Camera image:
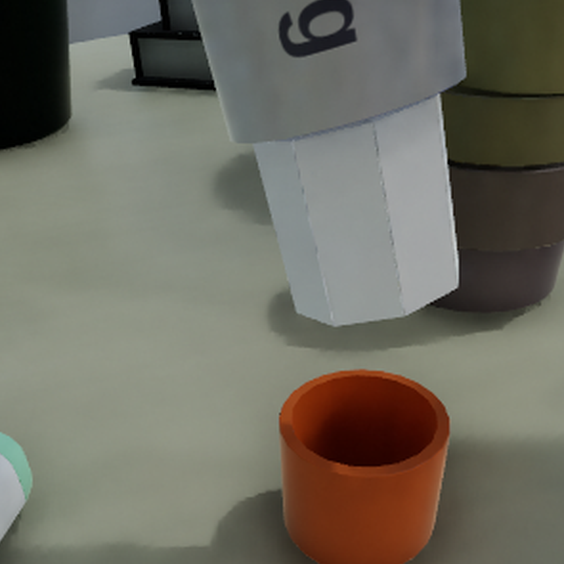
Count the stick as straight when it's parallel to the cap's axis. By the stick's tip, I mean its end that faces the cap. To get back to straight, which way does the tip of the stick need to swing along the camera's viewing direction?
Away from the camera
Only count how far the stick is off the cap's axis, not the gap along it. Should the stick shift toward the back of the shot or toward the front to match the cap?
Toward the back
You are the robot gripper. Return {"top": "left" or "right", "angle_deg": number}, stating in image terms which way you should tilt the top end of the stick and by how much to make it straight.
{"top": "right", "angle_deg": 13}
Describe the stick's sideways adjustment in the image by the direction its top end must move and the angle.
Right, 13°
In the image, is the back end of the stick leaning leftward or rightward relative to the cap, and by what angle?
Leftward, 13°
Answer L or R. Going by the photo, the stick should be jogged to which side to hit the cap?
L
